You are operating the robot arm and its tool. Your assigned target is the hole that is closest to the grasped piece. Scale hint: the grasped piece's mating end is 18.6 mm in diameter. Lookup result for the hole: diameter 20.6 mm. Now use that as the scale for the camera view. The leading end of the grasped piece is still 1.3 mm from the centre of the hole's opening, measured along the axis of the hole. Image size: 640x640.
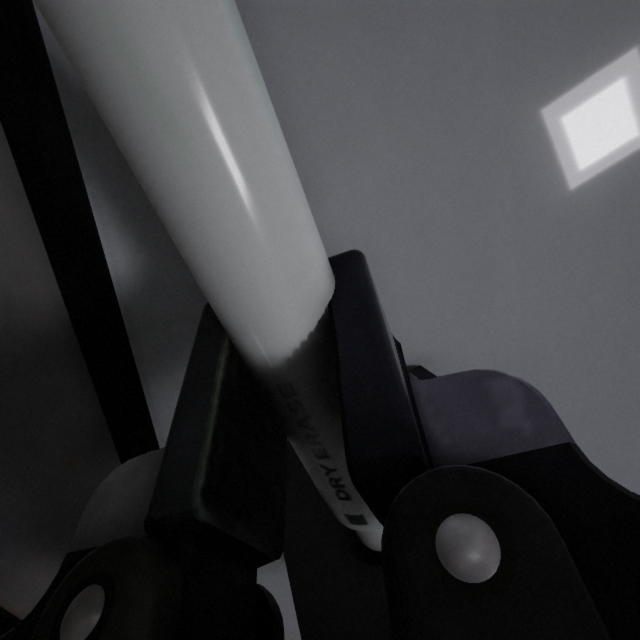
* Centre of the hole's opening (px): (382, 521)
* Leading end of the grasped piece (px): (383, 523)
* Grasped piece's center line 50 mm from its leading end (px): (311, 369)
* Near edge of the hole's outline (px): (402, 559)
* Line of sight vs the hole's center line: 39 deg
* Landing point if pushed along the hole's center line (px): (384, 527)
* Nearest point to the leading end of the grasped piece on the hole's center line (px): (381, 518)
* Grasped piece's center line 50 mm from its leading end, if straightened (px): (296, 355)

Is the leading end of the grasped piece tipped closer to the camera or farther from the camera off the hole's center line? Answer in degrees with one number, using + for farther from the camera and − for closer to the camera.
+8

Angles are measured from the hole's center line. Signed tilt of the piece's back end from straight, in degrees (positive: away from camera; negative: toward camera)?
-8°

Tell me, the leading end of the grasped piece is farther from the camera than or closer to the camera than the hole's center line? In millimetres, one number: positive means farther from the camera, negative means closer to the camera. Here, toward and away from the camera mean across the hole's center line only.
-2

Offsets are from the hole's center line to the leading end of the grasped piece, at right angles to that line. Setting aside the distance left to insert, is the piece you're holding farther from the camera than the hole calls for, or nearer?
Nearer

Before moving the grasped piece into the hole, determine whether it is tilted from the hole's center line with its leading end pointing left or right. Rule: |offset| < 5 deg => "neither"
neither

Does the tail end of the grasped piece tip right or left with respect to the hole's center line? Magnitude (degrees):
Right, 1 deg
